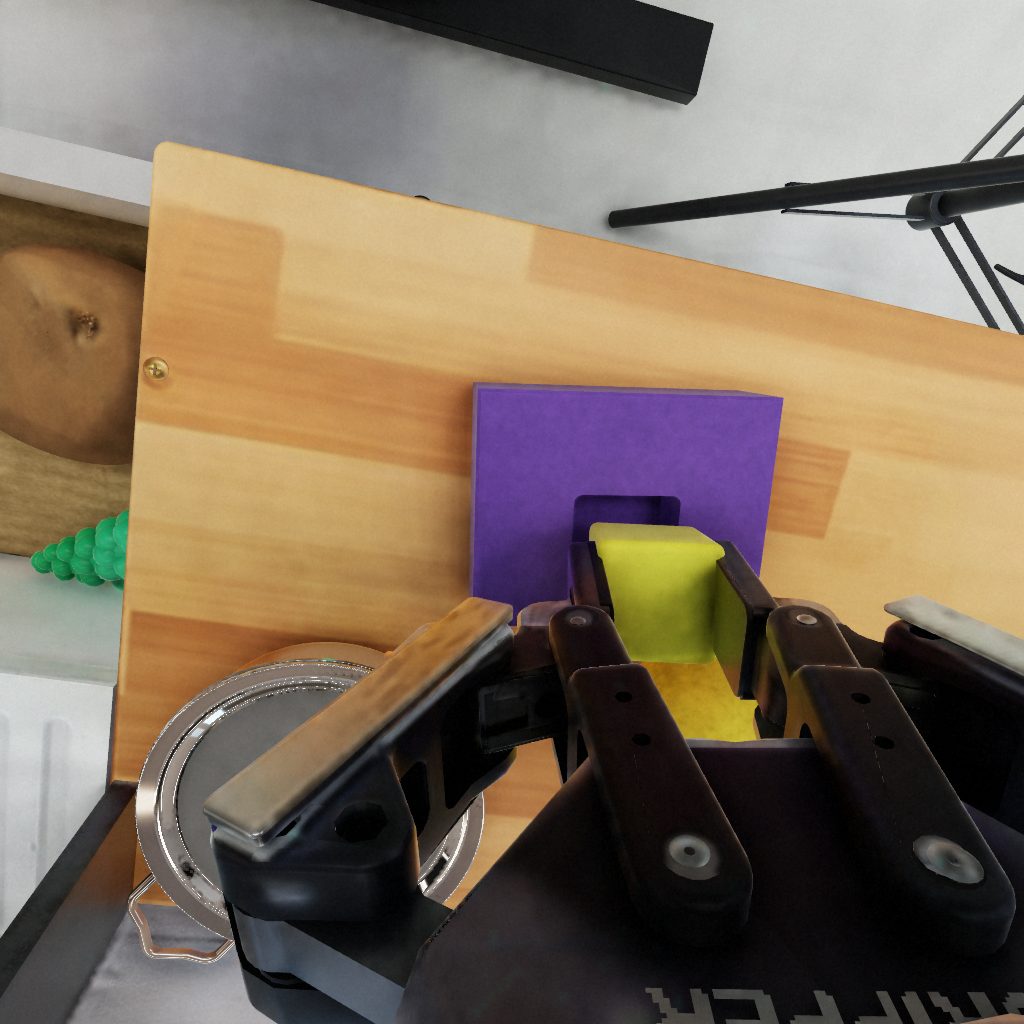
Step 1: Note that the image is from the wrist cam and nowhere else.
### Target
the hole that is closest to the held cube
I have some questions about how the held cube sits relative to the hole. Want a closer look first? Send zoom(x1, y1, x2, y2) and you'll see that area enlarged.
zoom(500, 430, 780, 710)
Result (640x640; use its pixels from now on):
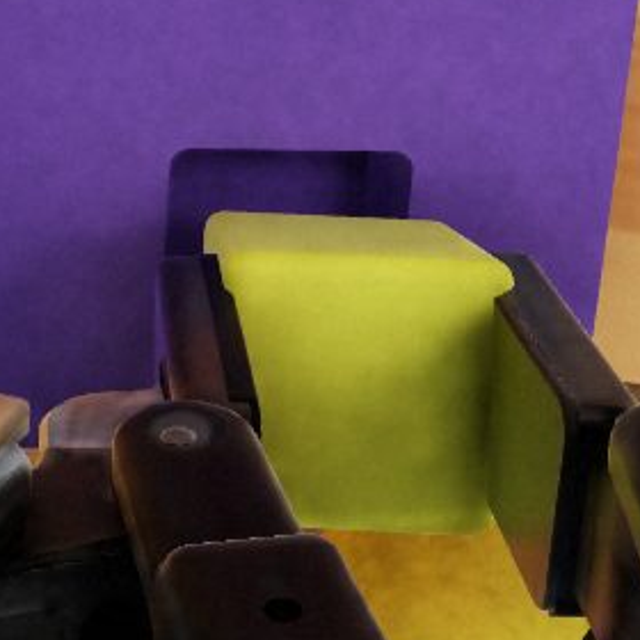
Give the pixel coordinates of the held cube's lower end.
(318, 332)
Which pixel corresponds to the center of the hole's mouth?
(284, 269)
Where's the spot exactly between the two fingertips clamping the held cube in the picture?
(340, 324)
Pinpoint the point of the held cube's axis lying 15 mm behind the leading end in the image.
(339, 363)
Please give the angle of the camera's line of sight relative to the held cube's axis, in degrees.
16
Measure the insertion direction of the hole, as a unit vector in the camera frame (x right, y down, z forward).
[-0.10, -0.25, 0.96]
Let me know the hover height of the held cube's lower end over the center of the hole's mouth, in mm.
6.7
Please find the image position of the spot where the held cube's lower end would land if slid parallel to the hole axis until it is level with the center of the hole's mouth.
(303, 314)
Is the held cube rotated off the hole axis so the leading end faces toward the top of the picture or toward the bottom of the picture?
down
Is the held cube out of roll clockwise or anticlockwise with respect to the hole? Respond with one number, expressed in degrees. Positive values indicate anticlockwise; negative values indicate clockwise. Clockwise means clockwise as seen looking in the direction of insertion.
0
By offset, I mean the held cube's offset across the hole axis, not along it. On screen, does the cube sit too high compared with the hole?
No
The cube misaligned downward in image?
Yes
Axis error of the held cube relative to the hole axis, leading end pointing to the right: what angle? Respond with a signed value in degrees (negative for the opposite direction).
8
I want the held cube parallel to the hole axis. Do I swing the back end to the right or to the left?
right
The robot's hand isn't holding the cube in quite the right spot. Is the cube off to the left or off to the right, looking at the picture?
It's off to the right.
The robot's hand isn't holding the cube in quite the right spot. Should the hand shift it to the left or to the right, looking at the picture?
It should shift it to the left.
